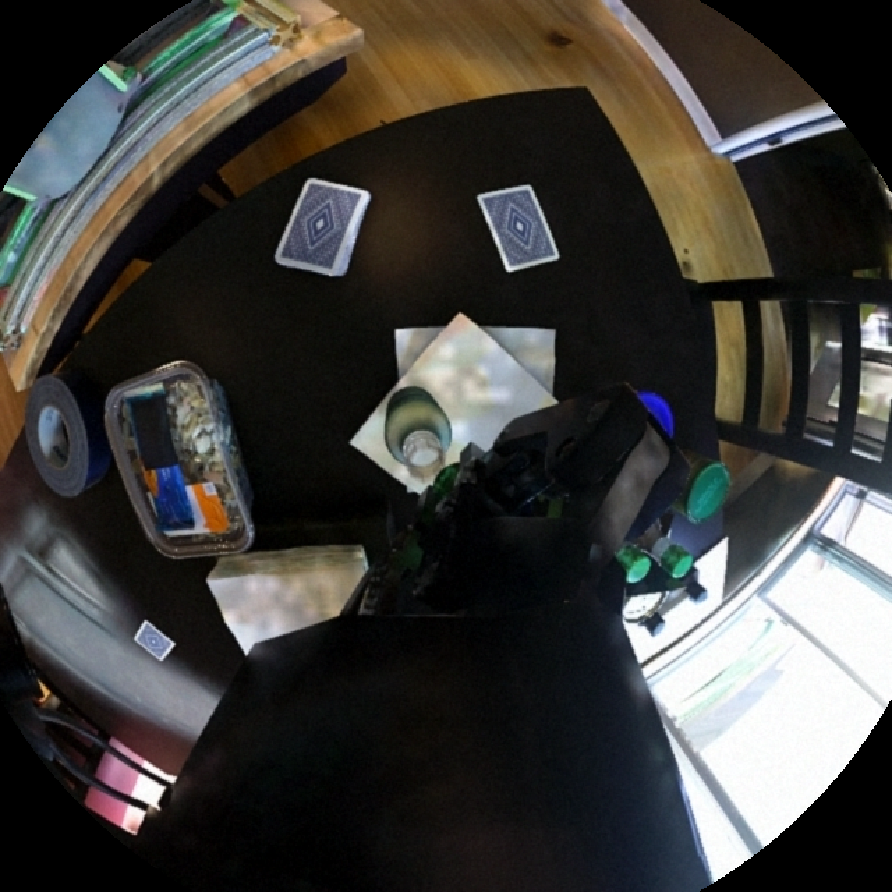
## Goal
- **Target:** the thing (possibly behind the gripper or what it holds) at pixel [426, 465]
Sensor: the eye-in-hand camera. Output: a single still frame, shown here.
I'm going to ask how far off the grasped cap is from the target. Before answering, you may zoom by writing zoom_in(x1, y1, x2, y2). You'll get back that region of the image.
zoom_in(350, 430, 520, 600)
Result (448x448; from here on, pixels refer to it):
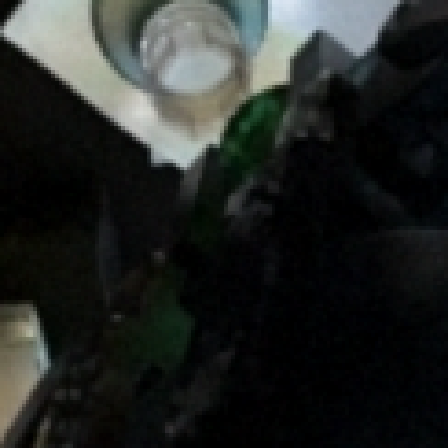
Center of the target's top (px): (203, 93)
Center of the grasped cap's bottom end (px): (287, 141)
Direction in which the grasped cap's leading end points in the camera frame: [-0.23, -0.47, 0.85]
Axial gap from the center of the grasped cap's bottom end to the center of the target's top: 21 mm
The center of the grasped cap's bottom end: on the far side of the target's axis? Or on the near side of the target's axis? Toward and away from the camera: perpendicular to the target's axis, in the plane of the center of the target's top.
Far side
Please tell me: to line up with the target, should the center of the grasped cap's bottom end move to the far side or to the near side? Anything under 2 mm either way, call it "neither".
Near side
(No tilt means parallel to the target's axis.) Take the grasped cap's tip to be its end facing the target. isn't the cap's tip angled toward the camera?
yes
